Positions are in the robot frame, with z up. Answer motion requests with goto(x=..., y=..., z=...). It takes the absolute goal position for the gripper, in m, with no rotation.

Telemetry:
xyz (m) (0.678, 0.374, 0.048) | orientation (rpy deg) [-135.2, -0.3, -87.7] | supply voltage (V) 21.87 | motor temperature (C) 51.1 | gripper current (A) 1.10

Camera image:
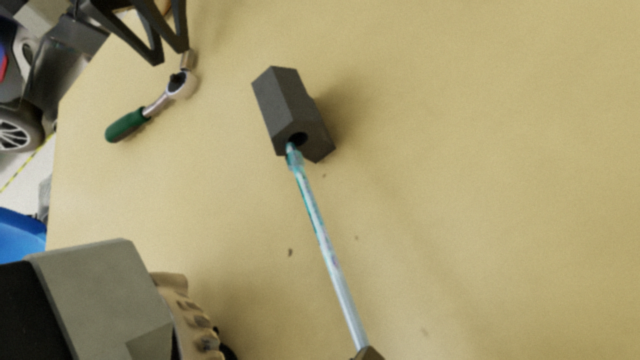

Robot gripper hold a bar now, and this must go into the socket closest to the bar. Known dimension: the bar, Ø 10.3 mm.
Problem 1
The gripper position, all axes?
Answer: (0.678, 0.374, 0.048)
